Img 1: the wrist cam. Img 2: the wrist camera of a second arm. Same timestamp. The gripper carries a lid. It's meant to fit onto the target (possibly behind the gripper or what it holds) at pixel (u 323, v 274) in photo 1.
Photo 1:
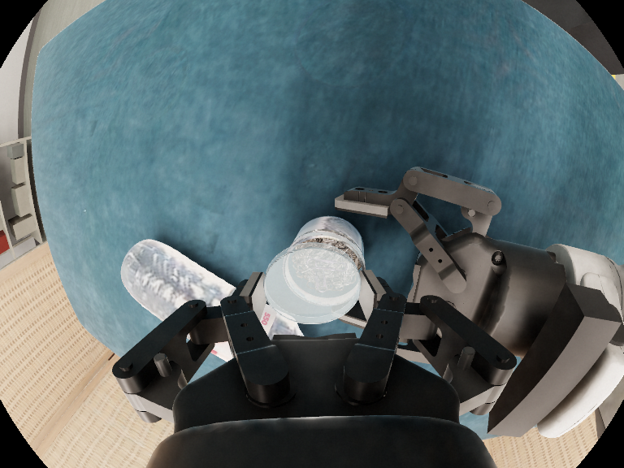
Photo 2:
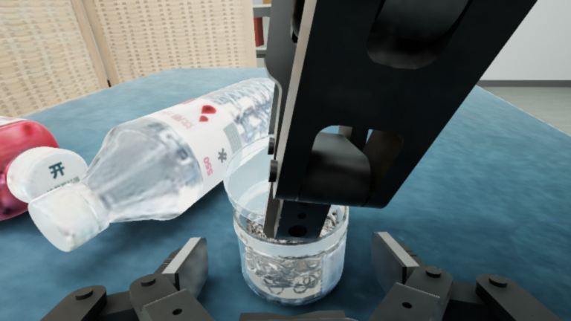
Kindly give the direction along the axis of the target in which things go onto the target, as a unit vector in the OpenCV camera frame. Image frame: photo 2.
[0.03, 0.88, 0.47]
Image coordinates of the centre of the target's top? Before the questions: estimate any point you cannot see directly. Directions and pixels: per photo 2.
(290, 203)
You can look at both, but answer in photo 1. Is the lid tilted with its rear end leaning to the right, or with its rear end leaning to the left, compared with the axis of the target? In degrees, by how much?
11 degrees right
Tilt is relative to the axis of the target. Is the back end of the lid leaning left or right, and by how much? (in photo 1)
Right, 11°
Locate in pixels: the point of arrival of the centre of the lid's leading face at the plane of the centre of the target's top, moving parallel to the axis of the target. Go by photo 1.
(315, 274)
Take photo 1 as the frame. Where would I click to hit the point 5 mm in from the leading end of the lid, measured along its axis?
(312, 288)
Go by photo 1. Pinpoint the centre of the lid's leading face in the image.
(312, 284)
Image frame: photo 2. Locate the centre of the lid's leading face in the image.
(288, 177)
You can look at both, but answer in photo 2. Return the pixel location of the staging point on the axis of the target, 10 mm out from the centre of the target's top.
(289, 186)
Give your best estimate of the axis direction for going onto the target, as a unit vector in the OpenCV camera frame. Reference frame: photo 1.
[0.17, -0.39, 0.91]
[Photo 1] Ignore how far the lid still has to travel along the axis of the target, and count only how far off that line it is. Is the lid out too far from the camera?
Yes
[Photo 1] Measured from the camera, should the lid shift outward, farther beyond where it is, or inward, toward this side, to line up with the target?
Inward
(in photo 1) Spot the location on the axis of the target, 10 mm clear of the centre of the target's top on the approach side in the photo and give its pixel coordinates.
(321, 282)
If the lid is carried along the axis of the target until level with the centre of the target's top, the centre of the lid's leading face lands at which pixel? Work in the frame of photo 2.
(288, 196)
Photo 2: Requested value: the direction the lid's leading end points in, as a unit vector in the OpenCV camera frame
[0.08, 0.77, 0.63]
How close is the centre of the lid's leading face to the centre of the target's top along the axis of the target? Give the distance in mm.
11.8 mm
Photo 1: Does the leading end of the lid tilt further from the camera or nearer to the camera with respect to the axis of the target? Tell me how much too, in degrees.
1 degree nearer
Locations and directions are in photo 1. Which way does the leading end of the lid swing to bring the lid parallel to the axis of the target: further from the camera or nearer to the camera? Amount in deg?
1 degree further
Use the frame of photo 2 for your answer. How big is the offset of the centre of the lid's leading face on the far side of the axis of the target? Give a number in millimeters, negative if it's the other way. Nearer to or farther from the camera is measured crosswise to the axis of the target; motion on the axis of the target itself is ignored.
5.5
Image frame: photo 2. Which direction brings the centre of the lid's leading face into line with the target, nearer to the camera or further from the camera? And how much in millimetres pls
5.5 mm nearer
